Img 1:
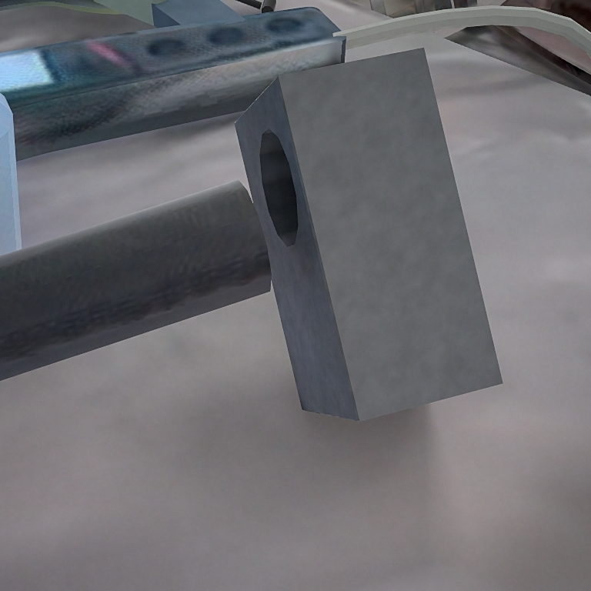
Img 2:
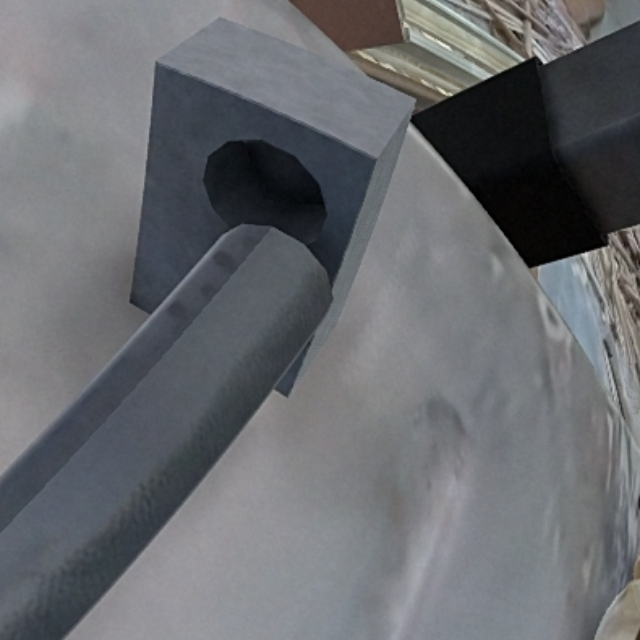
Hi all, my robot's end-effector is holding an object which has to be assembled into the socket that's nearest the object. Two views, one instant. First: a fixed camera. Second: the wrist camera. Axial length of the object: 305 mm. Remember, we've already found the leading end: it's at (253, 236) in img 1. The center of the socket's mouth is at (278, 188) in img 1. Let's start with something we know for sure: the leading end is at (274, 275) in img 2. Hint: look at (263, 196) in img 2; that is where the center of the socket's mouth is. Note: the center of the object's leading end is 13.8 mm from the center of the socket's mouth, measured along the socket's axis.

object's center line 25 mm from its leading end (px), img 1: (171, 263)
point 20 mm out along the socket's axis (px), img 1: (214, 202)
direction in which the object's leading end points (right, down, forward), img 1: [0.93, -0.32, 0.21]
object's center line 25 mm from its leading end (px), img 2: (233, 329)
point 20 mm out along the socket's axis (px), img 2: (233, 229)
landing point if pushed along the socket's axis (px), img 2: (292, 251)
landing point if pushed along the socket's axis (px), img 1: (298, 226)
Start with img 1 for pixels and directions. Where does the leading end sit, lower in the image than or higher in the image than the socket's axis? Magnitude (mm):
12.3 mm lower
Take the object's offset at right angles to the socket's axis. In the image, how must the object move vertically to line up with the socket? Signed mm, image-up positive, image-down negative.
+12.3 mm
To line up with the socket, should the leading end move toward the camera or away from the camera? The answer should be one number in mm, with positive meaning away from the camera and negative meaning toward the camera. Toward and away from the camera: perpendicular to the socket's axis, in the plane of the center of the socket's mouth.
14.3
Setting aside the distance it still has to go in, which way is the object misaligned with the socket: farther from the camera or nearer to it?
Nearer
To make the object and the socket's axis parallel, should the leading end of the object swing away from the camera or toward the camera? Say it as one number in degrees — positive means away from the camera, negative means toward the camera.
1
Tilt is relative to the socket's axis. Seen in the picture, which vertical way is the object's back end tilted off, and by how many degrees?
Down, 5°
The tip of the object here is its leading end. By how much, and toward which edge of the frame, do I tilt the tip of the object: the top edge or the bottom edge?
5° toward the bottom edge
